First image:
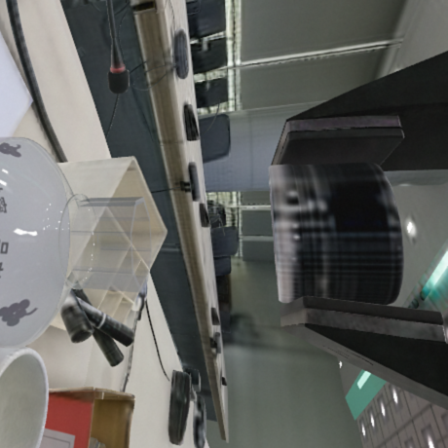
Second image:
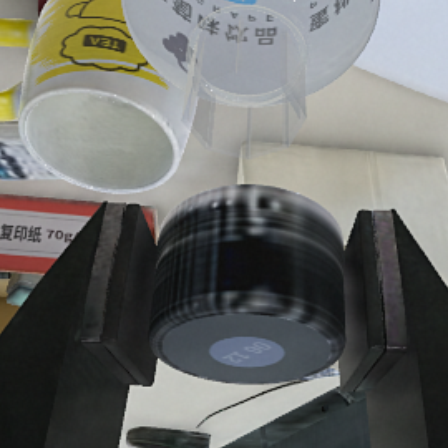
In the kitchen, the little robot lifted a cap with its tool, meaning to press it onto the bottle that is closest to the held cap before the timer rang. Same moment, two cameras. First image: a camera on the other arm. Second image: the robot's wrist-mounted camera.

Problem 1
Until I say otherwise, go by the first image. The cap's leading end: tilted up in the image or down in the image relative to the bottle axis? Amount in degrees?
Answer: down, 1°
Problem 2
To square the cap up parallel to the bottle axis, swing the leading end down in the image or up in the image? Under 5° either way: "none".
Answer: none
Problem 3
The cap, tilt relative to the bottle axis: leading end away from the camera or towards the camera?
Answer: away
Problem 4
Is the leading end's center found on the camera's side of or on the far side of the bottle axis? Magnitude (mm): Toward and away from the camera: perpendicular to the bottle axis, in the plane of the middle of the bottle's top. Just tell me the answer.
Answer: camera's side, 2.2 mm
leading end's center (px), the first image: x=273, y=232
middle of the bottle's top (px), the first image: x=142, y=242
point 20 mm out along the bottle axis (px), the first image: x=220, y=244
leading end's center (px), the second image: x=250, y=243
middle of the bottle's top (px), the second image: x=243, y=119
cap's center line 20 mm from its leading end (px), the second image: x=246, y=351
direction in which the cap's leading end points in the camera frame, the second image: [0.02, -0.81, 0.59]
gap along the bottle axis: 32.0 mm
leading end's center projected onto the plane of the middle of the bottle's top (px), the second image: x=255, y=109
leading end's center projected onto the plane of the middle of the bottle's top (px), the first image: x=140, y=230
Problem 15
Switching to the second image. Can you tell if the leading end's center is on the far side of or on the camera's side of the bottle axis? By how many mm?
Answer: camera's side, 3.1 mm
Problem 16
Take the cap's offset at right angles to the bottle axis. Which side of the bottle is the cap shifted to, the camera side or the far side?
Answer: The camera side, 3.1 mm.
